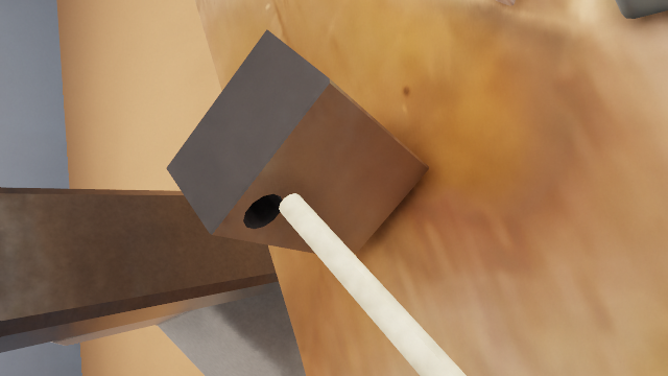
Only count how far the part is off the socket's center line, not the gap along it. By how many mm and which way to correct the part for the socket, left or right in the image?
5 mm left
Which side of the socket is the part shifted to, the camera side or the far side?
The camera side, 5 mm.
